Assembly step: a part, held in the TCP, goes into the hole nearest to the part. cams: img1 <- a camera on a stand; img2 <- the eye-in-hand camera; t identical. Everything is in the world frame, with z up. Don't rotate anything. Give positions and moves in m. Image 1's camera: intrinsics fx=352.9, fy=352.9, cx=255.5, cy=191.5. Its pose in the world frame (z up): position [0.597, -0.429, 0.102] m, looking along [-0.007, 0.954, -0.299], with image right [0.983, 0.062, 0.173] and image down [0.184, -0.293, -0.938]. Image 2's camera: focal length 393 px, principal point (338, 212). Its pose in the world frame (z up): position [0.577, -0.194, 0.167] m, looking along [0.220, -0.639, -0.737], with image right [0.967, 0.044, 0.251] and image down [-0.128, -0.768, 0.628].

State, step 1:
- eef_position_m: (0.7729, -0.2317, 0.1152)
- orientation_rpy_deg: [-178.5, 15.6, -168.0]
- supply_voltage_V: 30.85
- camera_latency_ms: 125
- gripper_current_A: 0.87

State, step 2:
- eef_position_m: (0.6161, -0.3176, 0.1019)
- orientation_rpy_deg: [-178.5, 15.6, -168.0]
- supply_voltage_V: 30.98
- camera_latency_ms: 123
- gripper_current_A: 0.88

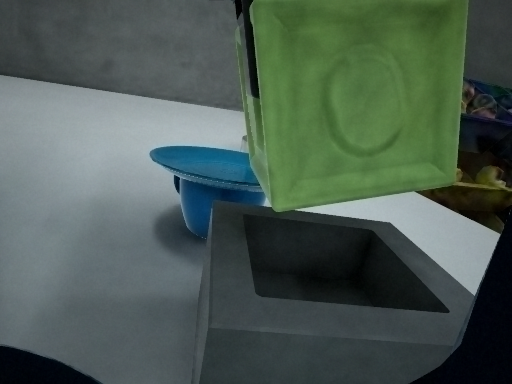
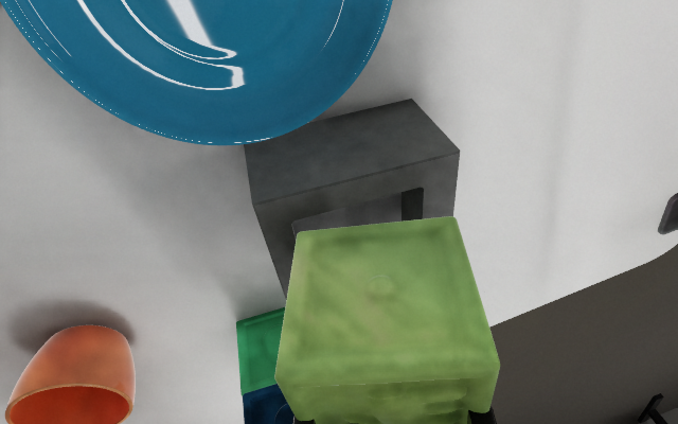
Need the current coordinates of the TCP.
(0.6161, -0.3176, 0.1019)

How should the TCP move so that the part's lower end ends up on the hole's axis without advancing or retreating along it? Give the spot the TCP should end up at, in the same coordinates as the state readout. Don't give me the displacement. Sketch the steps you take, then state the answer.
Now at (0.6161, -0.3176, 0.1019)
Move by (0.0018, -0.0121, 0.0000)
x: 0.6161 + 0.0018 = 0.6179
y: -0.3176 - 0.0121 = -0.3297
z: 0.1019 + 0.0000 = 0.1019
Answer: (0.6179, -0.3297, 0.1019)
